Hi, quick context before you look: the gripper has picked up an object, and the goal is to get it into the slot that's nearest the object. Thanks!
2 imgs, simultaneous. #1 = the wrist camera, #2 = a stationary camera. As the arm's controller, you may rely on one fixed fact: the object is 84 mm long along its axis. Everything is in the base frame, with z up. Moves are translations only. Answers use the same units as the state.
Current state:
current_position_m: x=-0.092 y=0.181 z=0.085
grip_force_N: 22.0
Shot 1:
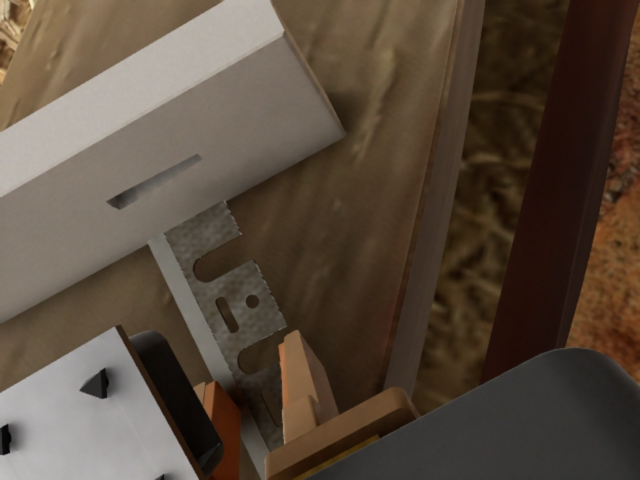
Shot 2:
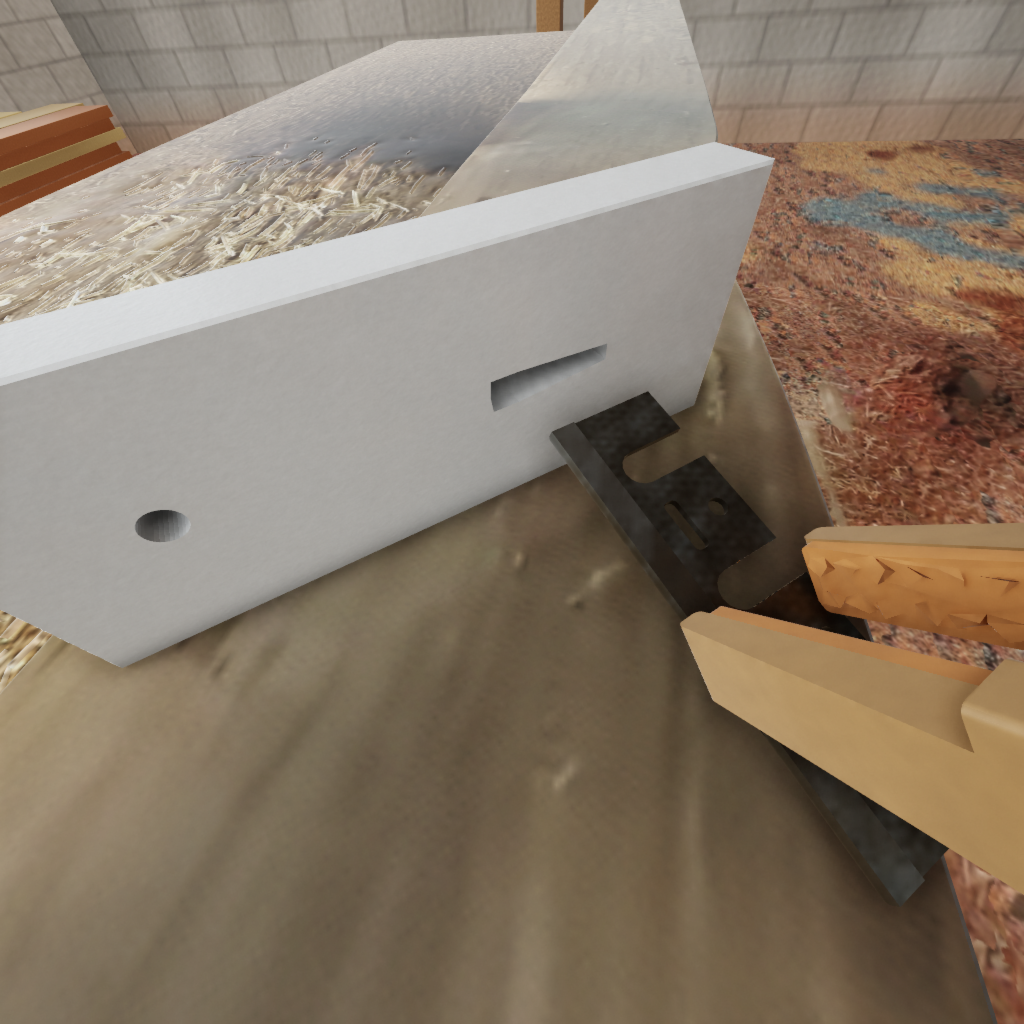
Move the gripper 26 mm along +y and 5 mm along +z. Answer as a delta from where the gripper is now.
x=0.000 y=0.026 z=0.005
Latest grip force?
22.0 N
